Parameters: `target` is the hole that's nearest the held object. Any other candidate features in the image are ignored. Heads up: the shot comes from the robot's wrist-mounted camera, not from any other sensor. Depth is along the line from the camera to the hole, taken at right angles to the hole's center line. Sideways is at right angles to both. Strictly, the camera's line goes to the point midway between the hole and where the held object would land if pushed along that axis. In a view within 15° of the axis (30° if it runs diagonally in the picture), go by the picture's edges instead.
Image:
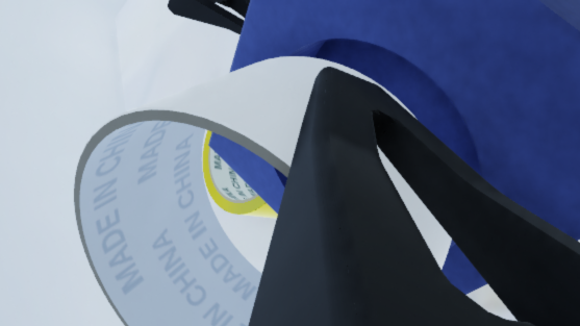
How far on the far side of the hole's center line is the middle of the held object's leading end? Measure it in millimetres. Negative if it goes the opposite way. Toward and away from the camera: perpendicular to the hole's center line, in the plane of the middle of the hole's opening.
-5

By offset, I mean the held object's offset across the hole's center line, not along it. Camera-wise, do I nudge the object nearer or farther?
farther

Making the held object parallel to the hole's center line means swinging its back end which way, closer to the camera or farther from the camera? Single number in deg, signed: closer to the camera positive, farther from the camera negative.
-14

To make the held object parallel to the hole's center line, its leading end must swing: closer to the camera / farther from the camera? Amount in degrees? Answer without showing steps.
14° closer

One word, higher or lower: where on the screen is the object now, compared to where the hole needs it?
higher

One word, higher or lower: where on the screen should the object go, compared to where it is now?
lower
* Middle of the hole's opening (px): (353, 162)
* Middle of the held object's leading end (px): (305, 199)
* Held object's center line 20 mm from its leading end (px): (270, 234)
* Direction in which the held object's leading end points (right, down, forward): [0.50, -0.43, 0.75]
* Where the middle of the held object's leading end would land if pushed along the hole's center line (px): (360, 152)
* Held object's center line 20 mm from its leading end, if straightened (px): (259, 239)
